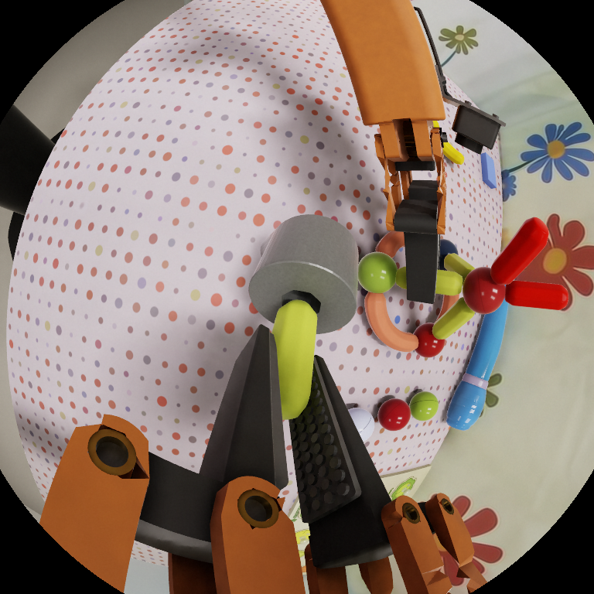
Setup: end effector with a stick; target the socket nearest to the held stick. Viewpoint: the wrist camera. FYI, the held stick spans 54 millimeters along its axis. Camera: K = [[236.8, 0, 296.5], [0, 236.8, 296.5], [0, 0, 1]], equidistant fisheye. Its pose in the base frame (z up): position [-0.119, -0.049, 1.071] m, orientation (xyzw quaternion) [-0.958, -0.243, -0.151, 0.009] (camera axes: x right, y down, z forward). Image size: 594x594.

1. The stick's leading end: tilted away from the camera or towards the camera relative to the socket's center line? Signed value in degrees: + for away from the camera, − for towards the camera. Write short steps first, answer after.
Leading end at (298, 309)
30 mm back along its center line: (289, 358)
If it were straight, that would be at (284, 366)
The difference has a component of 6.9 px towards the camera
At about 1.0 px/mm, that's 6.9 / 1.0 = 6.9 mm
Its back end leans asin(6.9 / 30) = 13° that way, so its leading end points away from the camera
Final answer: 13
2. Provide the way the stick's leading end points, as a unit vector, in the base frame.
[0.05, 0.65, -0.76]
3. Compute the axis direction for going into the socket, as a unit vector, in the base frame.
[0.00, 0.81, -0.59]
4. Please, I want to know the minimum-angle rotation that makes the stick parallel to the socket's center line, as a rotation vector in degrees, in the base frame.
[13, 2, 2]
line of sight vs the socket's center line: 52°
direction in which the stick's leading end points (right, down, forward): [0.12, -0.59, 0.80]
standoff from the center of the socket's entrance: 2.2 mm
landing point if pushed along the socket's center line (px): (299, 306)
